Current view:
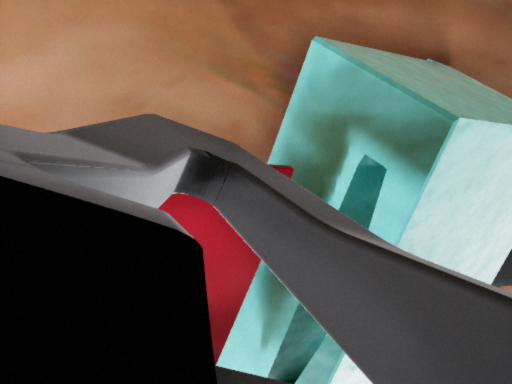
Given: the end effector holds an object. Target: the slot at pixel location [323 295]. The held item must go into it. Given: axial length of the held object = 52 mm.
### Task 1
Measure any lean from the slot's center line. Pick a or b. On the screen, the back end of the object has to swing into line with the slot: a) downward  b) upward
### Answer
a
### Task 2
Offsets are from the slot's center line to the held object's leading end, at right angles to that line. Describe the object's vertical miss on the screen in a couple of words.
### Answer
Too far up
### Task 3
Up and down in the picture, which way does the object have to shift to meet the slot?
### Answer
Down
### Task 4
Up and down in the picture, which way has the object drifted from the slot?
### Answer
Up
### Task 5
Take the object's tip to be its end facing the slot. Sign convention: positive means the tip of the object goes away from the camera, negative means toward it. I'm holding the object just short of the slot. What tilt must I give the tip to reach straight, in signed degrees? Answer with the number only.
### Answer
10.5
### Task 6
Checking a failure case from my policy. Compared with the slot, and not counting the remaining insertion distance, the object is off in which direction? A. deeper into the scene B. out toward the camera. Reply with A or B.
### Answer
A
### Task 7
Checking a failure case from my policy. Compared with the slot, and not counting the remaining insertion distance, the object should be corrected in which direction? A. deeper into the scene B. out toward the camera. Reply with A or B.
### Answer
B
